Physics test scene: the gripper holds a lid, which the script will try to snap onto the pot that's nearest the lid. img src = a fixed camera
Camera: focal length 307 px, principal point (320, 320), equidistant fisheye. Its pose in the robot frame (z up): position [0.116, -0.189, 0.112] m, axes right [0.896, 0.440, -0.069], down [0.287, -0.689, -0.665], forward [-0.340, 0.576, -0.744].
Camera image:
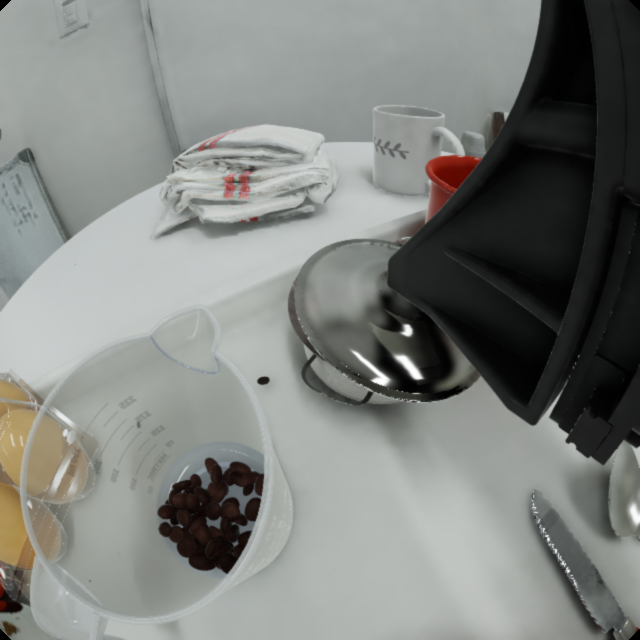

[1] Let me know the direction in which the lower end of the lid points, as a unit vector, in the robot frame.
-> [-0.23, -0.07, -0.97]

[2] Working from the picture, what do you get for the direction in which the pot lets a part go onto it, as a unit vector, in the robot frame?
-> [0.00, 0.00, -1.00]

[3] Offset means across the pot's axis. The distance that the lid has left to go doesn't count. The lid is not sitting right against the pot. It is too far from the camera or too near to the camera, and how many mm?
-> Too near to the camera, by 20.3 mm.

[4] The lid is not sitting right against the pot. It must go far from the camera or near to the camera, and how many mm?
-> Far from the camera, by 20.3 mm.

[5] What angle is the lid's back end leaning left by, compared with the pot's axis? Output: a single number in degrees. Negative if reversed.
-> -14

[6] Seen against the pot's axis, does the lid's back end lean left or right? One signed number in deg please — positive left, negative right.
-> -14

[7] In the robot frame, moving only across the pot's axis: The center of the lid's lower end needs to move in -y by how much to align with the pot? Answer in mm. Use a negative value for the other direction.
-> -18.1

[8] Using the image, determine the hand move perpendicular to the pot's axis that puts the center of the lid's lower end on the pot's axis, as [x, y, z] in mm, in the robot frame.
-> [-12.6, 18.1, 0.0]
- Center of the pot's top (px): (383, 295)
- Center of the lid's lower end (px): (400, 304)
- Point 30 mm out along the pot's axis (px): (387, 248)
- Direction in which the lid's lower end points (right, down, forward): [-0.17, 0.63, 0.76]
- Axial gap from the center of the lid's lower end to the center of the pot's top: 15.2 mm
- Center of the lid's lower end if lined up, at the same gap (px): (385, 273)
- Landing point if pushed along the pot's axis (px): (396, 327)
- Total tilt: 14°
